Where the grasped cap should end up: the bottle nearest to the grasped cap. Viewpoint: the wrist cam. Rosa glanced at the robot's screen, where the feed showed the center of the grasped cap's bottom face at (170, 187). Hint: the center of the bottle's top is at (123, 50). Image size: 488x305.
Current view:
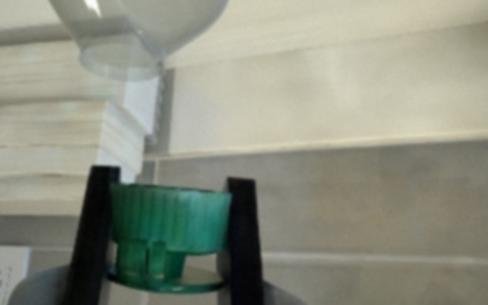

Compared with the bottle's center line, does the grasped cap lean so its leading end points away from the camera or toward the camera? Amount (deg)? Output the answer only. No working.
toward, 14 degrees

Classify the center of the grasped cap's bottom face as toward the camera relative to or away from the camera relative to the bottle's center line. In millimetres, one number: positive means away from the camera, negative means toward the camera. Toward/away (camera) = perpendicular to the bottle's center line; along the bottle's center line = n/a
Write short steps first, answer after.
Leading end at (170, 187), bottle at (123, 50)
Gap along the axis ≈ 36.1 mm
Pushed straight on, it lands at (180, 54)
Its miss has a component of 1.9 px toward the camera
Scale that way ≈ 1.65 px/mm
Offset = 1.9 / 1.65 = 1.2 mm
Answer: -1.2
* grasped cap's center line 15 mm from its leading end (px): (165, 253)
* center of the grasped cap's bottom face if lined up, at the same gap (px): (105, 182)
